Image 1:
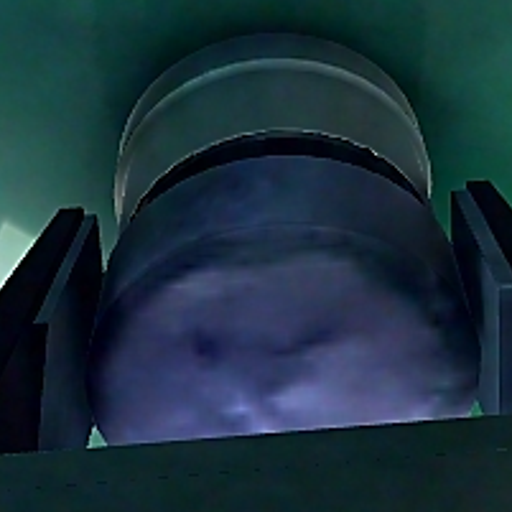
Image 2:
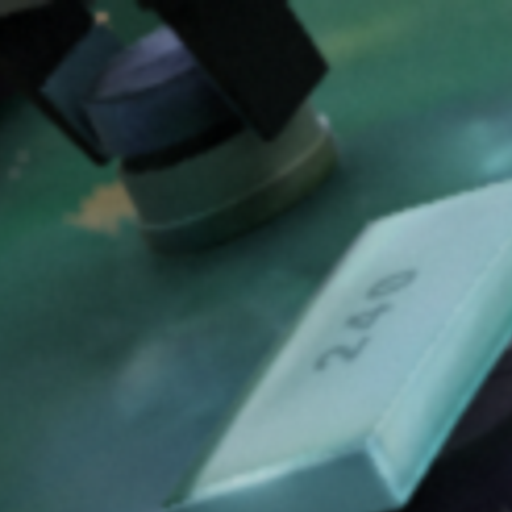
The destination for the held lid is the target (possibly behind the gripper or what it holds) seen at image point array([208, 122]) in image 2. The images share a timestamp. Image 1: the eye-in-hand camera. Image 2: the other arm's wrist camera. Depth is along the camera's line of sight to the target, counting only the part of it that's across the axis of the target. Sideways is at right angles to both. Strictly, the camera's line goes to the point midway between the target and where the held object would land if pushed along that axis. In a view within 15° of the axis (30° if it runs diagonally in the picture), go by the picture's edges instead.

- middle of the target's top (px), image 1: (280, 260)
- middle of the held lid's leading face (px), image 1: (283, 304)
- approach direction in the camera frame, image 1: [-0.11, -0.50, 0.86]
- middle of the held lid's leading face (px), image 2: (204, 96)
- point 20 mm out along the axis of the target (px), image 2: (184, 71)
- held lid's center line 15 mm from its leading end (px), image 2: (186, 58)
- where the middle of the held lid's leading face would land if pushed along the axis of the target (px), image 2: (214, 118)
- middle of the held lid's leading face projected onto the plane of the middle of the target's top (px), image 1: (281, 271)
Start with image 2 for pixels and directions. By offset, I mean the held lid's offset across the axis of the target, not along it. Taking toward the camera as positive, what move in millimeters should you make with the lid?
1.6 mm
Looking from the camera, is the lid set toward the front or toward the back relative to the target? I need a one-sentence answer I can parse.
It is set toward the back.
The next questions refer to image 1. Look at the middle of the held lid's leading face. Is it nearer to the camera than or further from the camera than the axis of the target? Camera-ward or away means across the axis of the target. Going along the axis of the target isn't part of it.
further
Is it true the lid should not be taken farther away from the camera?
Yes
